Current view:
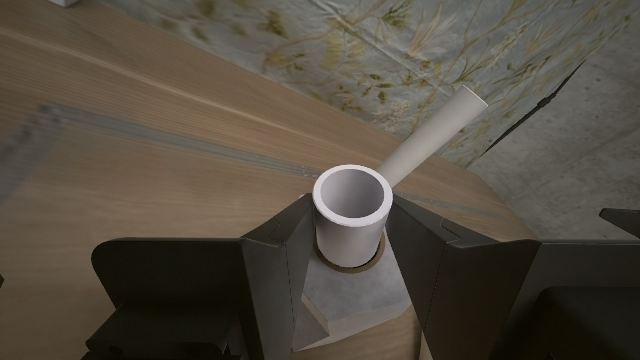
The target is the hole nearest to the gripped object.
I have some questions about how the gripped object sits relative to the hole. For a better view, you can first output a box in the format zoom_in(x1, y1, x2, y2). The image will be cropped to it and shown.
zoom_in(260, 150, 430, 320)
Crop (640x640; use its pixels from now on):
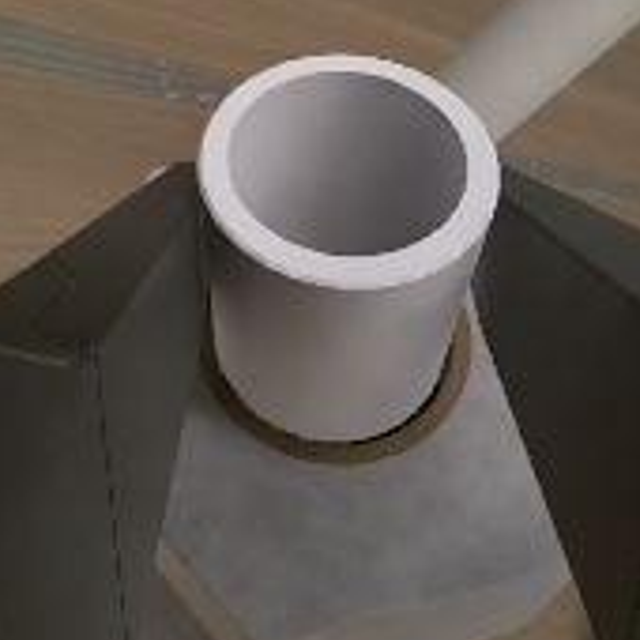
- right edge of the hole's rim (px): [454, 337]
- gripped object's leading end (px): [327, 329]
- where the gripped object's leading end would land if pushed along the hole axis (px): [326, 358]
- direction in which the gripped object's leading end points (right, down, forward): [0.04, 0.67, 0.74]
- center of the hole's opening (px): [331, 325]
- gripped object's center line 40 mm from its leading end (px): [345, 158]
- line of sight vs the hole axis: 28°
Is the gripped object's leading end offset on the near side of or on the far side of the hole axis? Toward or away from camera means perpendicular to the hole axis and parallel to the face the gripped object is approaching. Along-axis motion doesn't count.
near side
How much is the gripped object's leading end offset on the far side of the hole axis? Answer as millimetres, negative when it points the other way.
-5.7
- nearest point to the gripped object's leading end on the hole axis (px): [333, 295]
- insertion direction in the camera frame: [0.06, 0.67, 0.74]
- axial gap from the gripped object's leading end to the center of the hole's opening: 9.5 mm
